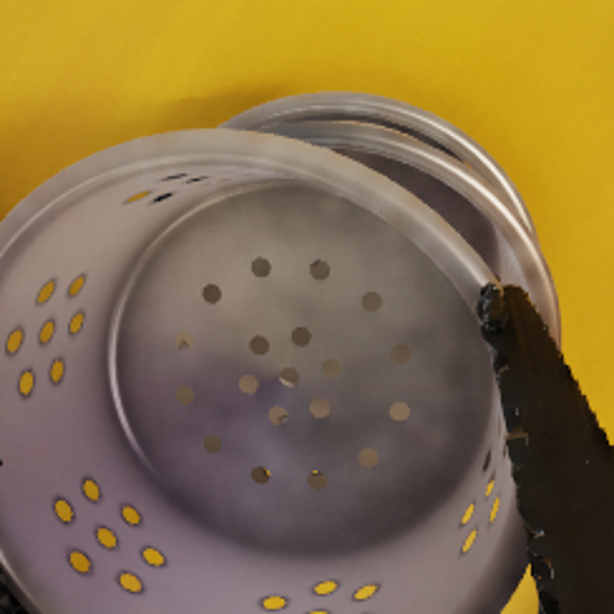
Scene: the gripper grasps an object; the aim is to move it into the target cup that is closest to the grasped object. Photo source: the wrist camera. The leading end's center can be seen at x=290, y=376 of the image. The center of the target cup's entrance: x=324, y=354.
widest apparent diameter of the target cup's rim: 427 px
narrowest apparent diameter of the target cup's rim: 375 px
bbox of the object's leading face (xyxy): [108, 179, 491, 553]
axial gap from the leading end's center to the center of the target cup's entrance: 8.7 mm
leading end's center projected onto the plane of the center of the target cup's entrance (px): x=298, y=350
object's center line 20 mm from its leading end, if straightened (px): x=268, y=446
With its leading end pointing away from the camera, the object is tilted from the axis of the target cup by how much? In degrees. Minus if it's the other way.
11
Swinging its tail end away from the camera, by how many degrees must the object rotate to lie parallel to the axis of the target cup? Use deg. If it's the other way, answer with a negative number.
11
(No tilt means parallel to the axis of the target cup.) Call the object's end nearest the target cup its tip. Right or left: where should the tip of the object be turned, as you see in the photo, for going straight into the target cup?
left
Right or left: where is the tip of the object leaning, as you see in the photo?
right
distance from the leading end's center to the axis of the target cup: 4.1 mm
